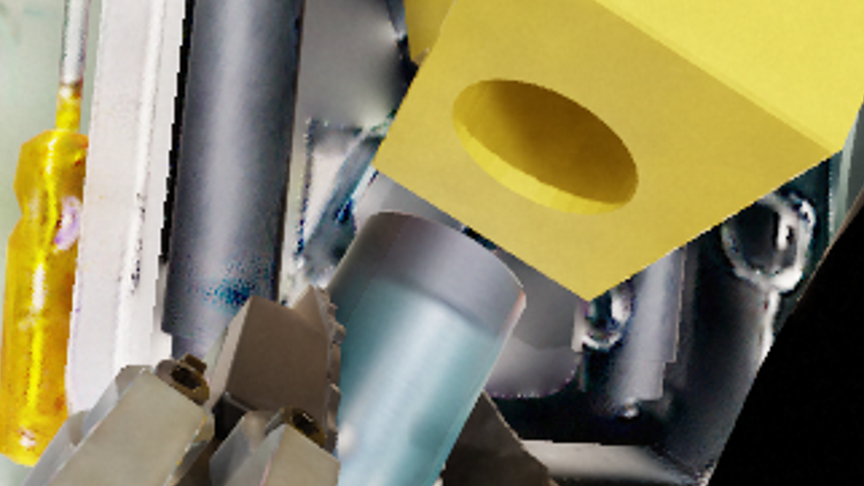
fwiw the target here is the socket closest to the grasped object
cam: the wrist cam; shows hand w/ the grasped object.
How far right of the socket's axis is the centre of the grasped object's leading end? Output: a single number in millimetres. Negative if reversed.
-4.9

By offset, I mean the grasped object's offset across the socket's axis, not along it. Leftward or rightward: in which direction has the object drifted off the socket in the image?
Leftward

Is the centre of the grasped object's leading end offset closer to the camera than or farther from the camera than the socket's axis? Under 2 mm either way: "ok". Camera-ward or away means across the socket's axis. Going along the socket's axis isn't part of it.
ok

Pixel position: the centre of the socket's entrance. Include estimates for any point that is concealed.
(541, 151)

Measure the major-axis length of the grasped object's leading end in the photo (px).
182

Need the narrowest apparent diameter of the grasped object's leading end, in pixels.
66

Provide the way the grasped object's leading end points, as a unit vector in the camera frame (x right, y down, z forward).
[0.47, -0.83, 0.29]

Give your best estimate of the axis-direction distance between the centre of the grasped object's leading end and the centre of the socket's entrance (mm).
27.4

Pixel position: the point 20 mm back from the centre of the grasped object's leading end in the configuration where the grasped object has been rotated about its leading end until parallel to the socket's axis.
(386, 364)

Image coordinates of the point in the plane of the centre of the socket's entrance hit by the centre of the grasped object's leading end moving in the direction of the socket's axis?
(517, 137)

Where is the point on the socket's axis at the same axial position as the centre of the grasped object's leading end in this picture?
(470, 278)
